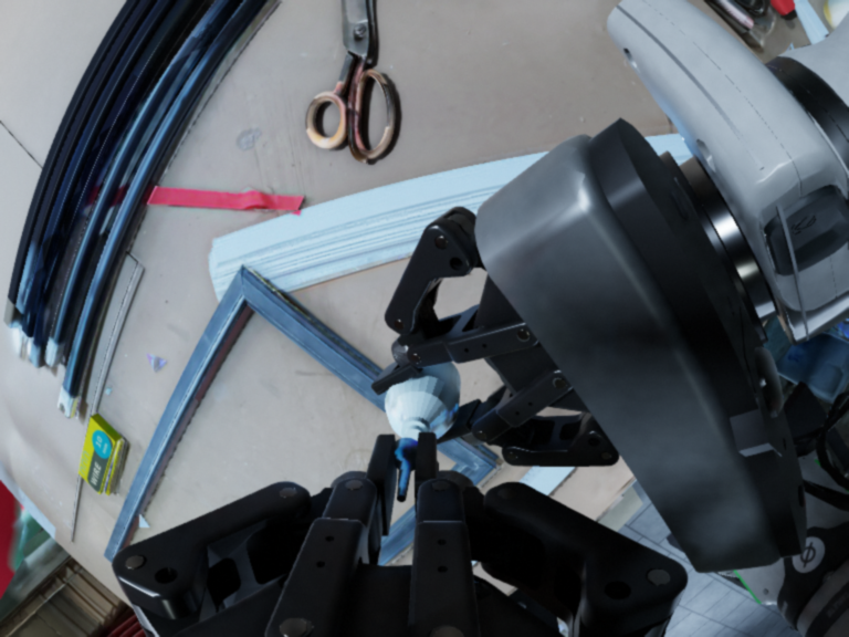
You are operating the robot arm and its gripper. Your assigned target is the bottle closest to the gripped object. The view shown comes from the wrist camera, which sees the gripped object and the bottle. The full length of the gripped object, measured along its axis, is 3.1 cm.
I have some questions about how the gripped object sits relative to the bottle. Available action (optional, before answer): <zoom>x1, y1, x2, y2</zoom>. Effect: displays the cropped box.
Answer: <zoom>310, 380, 460, 530</zoom>
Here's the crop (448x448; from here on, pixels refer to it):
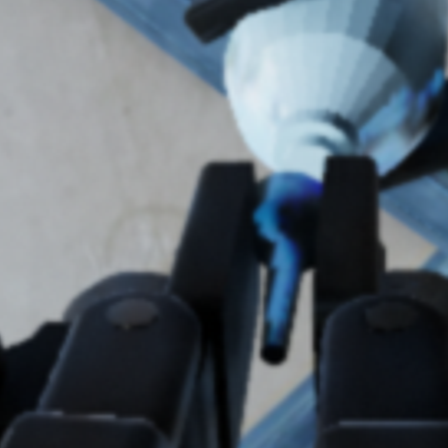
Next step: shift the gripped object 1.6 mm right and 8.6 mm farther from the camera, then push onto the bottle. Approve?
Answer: Not yet. Swing the gripped object's tail end 3 degrees farther from the camera, pivoting on its leading end. Then make that move, and slide it straight on.
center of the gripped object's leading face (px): [291, 215]
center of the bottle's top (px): [311, 171]
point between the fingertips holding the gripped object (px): [292, 229]
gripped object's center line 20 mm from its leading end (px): [278, 296]
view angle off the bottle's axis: 29 degrees
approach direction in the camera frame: [0.07, -0.23, 0.97]
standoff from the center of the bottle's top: 27.8 mm
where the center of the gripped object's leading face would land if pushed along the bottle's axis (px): [310, 120]
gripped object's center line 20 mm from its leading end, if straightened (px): [273, 301]
